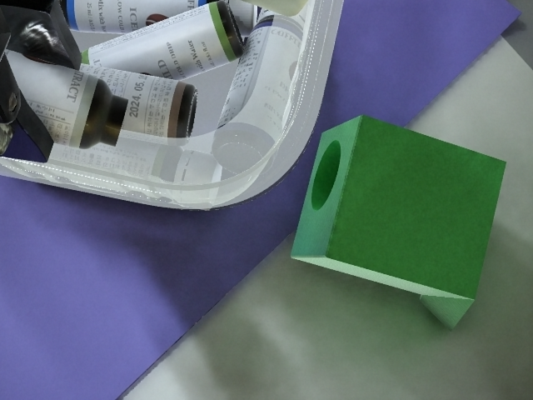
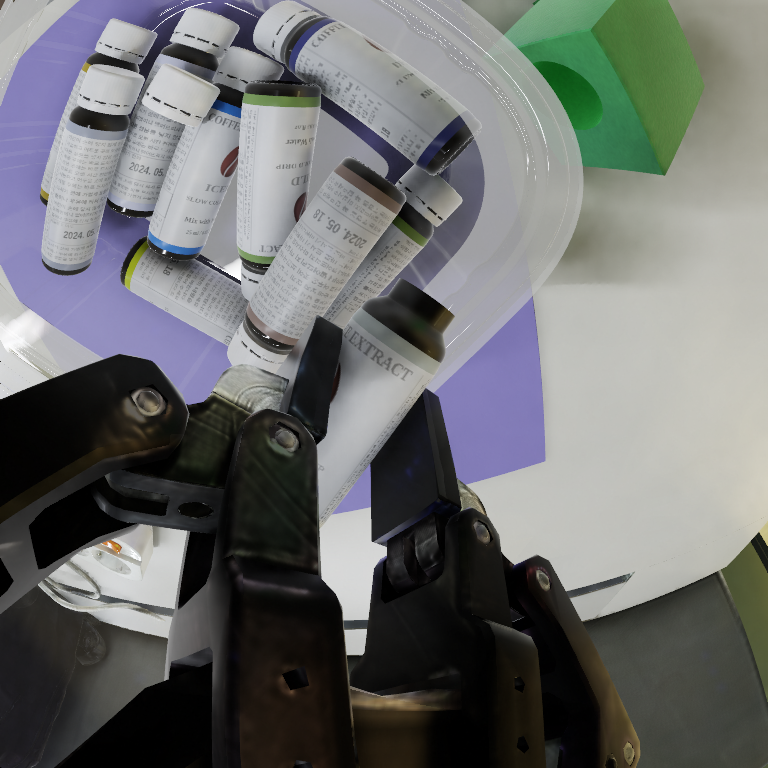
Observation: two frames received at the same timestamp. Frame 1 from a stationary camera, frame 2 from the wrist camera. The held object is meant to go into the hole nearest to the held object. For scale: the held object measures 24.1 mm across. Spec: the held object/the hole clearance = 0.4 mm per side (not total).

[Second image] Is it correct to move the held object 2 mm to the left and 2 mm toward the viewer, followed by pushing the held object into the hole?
Yes. It's already straight, so go ahead.

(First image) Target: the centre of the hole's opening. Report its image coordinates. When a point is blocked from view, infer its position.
(325, 175)

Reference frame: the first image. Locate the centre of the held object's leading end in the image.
(121, 123)

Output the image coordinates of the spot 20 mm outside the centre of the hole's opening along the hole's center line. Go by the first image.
(270, 158)

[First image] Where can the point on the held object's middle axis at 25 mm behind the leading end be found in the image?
(44, 100)

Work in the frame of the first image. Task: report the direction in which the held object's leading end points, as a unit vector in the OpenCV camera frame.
[0.94, 0.27, 0.21]

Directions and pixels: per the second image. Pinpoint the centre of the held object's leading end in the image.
(427, 297)

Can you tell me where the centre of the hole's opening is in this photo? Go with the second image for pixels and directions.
(561, 96)

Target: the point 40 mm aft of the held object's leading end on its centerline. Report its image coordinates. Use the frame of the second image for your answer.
(334, 430)

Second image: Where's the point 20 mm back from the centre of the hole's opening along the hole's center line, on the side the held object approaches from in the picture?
(529, 140)

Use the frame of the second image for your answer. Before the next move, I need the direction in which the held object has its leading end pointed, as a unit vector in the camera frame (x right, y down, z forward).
[0.57, -0.80, -0.17]

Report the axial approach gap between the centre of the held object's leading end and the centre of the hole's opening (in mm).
70 mm

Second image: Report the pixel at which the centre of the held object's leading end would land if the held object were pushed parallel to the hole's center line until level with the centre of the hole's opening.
(565, 105)

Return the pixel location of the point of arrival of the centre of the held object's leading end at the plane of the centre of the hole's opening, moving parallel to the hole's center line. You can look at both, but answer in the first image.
(322, 184)

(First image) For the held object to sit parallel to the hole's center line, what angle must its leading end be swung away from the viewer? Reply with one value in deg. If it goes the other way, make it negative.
1
